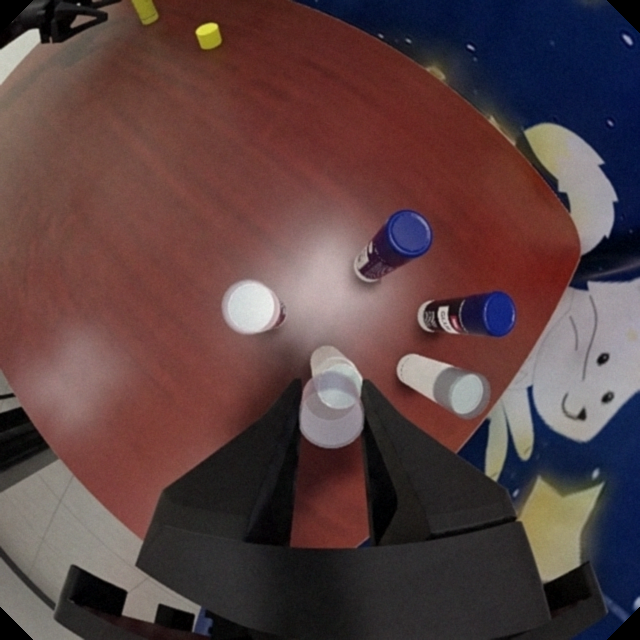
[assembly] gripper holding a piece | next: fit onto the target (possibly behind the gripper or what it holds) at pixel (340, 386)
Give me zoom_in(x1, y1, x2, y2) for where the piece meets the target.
zoom_in(270, 310, 400, 440)
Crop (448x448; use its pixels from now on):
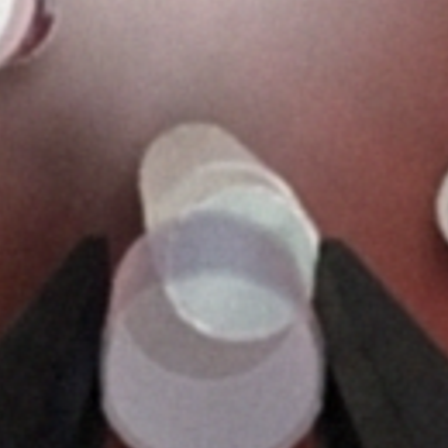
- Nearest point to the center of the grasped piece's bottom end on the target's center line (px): (250, 278)
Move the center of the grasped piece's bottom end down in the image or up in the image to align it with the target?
Up
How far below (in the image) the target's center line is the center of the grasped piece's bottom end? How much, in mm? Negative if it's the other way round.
2.9
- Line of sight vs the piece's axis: 21 deg
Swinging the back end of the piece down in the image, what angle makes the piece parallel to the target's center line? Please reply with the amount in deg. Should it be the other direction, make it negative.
-6
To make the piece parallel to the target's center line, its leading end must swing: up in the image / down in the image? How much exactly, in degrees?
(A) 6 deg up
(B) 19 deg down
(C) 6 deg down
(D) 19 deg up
C
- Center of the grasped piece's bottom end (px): (209, 301)
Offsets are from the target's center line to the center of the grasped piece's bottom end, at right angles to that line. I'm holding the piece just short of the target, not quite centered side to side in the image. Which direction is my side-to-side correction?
Rightward.
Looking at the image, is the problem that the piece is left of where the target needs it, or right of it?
It's left of it.
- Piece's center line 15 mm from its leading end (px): (211, 345)
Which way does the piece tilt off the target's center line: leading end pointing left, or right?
Right
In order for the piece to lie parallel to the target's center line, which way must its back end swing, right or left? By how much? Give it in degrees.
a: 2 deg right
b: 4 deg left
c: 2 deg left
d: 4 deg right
d
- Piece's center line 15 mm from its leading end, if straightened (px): (220, 333)
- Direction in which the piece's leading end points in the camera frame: [0.02, -0.10, 1.00]
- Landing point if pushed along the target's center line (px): (204, 285)
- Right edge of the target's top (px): (322, 262)
